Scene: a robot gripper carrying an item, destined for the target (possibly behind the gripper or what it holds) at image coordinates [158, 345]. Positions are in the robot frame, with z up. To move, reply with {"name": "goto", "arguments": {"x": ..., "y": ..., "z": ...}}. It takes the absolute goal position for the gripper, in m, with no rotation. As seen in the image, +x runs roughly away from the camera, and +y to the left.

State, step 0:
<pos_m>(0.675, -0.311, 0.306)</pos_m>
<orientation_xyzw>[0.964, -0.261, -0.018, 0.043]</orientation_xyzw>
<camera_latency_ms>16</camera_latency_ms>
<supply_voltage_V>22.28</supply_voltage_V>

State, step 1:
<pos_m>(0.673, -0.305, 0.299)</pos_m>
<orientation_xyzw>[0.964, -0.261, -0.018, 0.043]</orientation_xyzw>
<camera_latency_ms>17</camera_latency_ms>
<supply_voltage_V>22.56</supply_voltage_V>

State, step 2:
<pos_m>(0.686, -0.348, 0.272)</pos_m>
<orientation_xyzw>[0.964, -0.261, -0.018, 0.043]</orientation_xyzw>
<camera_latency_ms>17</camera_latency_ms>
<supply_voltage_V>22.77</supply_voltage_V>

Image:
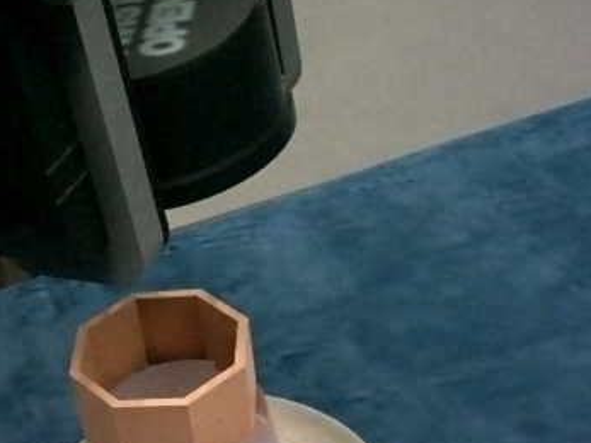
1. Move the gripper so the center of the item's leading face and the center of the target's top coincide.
{"name": "goto", "arguments": {"x": 0.687, "y": -0.342, "z": 0.237}}
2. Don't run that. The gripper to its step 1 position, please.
{"name": "goto", "arguments": {"x": 0.673, "y": -0.305, "z": 0.299}}
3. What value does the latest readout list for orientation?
[0.964, -0.261, -0.018, 0.043]
